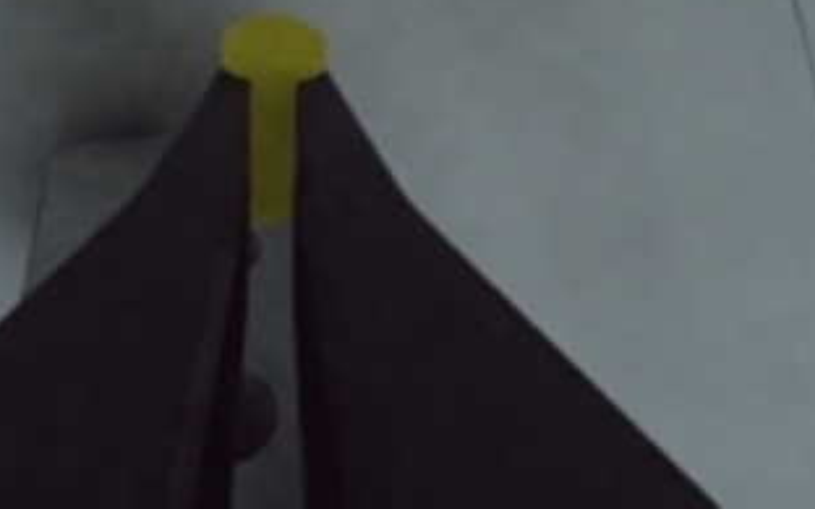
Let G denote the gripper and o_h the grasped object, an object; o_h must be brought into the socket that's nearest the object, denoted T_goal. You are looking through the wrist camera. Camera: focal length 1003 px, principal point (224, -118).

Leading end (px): (263, 214)
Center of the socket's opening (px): (221, 413)
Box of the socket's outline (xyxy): [164, 366, 279, 465]
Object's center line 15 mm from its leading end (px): (270, 109)
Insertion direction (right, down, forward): [0.08, 0.93, 0.35]
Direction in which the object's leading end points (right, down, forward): [-0.04, 0.92, 0.39]
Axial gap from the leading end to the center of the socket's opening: 29 mm
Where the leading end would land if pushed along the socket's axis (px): (277, 401)
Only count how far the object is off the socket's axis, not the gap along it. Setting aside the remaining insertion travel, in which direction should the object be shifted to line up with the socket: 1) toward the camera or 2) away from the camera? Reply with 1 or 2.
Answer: 1
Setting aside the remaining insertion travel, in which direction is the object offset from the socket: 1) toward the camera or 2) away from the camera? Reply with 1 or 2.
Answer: 2
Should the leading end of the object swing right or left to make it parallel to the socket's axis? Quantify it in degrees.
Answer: Right, 6 degrees
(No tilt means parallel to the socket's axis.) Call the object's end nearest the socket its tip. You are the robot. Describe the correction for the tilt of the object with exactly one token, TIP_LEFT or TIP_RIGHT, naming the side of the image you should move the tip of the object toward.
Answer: TIP_RIGHT
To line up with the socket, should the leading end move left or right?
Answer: Left
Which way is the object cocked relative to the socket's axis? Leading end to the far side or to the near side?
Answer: Far side
